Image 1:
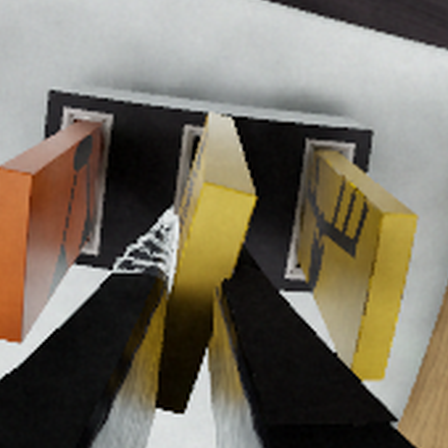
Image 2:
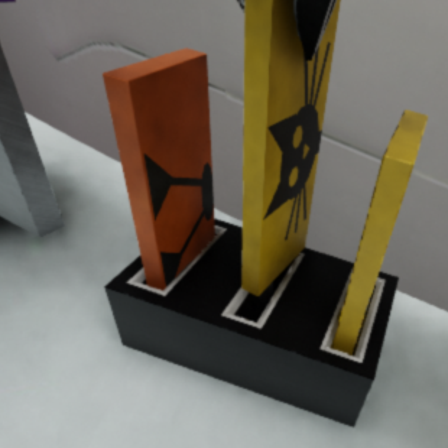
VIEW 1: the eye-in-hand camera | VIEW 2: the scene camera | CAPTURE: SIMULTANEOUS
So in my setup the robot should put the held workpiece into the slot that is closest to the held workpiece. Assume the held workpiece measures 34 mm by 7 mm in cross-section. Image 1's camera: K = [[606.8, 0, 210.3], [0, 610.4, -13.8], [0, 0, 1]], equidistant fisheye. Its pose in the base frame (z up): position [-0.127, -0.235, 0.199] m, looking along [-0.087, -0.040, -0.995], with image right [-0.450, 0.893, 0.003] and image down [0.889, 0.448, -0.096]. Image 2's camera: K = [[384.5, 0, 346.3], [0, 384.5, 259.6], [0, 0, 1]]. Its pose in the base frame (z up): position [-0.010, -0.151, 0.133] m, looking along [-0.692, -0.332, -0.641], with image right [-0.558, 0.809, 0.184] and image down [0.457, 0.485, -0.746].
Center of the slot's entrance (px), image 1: x=200, y=200
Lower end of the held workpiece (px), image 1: x=203, y=173
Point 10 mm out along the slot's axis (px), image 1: x=199, y=210
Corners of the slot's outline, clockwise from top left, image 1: x=189, y=132, x=227, y=136, x=210, y=265, x=174, y=260
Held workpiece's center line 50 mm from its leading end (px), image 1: x=199, y=222
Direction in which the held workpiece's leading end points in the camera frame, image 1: [0.00, 0.11, 0.99]
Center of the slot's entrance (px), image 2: x=267, y=281
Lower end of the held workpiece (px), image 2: x=276, y=266
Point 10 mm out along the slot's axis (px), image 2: x=268, y=260
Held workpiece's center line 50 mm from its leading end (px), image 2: x=286, y=141
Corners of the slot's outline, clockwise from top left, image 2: x=274, y=247, x=298, y=255, x=258, y=323, x=229, y=313
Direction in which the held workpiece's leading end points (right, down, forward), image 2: [-0.18, 0.76, 0.63]
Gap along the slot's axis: 0.6 mm
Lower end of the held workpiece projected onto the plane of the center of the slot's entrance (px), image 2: x=275, y=267
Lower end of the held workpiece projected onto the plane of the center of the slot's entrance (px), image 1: x=203, y=172
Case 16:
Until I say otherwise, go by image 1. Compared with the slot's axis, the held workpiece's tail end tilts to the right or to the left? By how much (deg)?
0°
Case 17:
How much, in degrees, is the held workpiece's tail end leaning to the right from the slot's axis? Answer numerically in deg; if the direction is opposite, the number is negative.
0
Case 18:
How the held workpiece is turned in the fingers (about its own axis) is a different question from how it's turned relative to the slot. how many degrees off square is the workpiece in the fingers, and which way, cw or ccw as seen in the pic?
13° cw
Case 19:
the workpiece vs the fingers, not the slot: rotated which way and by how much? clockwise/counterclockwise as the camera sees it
clockwise, 13°
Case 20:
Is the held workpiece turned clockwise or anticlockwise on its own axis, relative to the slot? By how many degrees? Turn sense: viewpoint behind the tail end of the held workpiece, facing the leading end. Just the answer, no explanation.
Clockwise, 9°
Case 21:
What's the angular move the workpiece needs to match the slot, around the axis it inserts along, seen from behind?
9 degrees counterclockwise
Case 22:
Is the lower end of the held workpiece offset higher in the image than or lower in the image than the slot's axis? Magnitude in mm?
Higher, 8.0 mm
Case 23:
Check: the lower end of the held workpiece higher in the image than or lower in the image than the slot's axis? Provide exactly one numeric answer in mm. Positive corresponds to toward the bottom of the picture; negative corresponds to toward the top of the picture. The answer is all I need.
-8.0
